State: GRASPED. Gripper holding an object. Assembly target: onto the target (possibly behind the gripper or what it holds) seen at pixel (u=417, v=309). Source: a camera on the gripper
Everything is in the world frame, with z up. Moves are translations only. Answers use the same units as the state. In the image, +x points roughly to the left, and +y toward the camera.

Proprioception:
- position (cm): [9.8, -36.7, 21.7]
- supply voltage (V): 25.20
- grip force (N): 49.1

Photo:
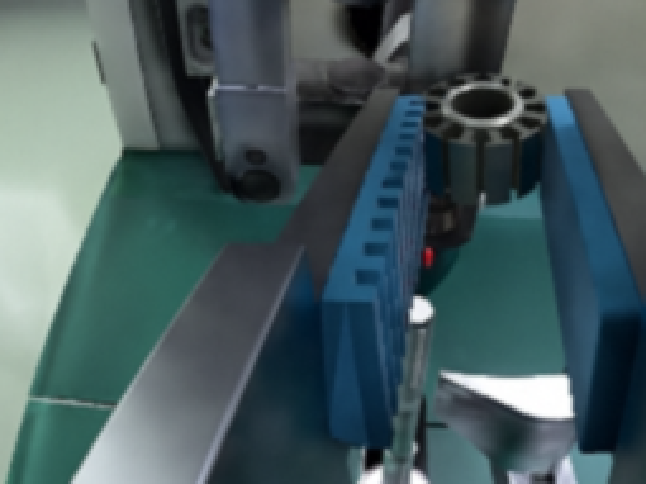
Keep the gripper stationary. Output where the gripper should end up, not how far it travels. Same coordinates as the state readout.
[9.8, -36.7, 21.7]
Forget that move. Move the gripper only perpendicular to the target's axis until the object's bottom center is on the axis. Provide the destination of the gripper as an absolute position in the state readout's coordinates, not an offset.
[10.4, -37.0, 21.7]
